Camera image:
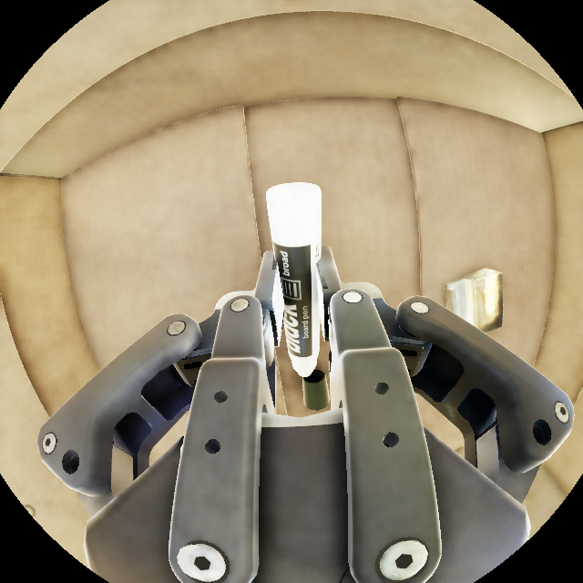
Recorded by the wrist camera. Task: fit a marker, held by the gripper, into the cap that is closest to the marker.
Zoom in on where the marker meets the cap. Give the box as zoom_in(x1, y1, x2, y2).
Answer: zoom_in(230, 290, 360, 420)
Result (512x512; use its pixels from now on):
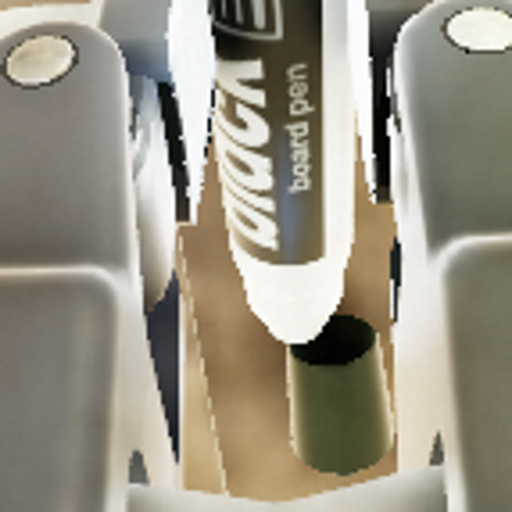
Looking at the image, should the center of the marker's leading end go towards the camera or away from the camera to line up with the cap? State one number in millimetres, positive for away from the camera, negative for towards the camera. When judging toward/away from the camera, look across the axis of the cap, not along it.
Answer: 3
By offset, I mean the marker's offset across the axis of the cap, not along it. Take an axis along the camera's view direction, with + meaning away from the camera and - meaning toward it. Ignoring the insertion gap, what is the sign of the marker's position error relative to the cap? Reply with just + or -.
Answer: -
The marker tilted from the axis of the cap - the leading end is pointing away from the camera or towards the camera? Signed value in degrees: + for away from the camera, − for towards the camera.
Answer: 25
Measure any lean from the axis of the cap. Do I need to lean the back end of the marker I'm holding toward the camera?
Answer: No.
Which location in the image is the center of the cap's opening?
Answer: (332,340)
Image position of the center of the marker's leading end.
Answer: (296,322)
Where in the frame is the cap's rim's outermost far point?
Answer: (328,316)
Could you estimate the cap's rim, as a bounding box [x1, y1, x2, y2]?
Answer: [288, 316, 376, 367]
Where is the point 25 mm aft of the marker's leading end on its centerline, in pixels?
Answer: (290,230)
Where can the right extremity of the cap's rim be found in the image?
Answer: (375,334)
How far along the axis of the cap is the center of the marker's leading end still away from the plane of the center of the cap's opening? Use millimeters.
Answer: 7 mm
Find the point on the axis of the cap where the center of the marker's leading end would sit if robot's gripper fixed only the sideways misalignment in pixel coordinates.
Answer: (328,307)
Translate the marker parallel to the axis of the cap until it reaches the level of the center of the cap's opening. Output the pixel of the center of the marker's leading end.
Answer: (300,355)
